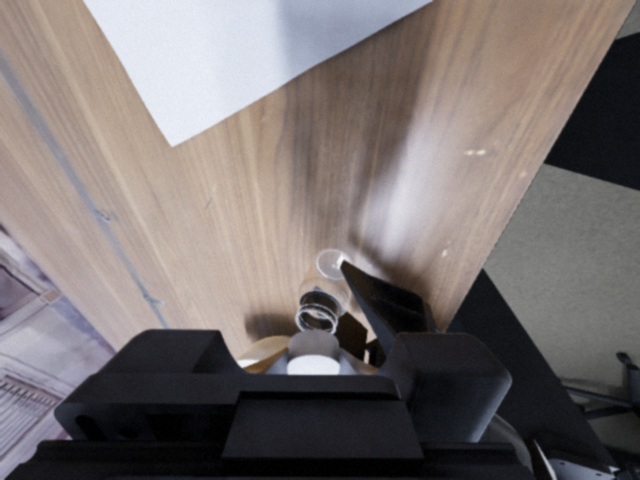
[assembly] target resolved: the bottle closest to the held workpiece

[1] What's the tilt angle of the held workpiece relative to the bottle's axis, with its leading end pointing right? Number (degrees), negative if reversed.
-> -15
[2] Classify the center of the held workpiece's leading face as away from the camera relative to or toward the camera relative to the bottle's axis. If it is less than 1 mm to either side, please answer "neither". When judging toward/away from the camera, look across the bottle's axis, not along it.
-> away
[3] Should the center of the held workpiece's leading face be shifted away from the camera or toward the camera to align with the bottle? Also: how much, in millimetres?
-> toward, 6 mm
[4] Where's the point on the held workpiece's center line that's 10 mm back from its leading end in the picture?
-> (314, 357)
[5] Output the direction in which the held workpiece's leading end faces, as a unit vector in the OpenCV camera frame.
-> [-0.01, -0.54, 0.84]
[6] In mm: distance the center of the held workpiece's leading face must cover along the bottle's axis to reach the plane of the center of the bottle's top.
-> 11 mm
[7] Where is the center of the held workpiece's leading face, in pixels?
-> (314, 344)
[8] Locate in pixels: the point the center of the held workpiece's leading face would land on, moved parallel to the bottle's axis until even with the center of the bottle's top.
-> (318, 331)
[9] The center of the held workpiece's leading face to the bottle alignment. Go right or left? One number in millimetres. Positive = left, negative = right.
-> 4
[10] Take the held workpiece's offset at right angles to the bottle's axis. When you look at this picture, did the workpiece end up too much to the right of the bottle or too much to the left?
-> right
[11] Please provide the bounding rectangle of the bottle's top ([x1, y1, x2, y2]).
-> [295, 310, 335, 338]
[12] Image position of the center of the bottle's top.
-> (314, 324)
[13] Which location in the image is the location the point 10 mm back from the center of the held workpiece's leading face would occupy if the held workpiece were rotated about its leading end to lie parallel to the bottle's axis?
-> (311, 357)
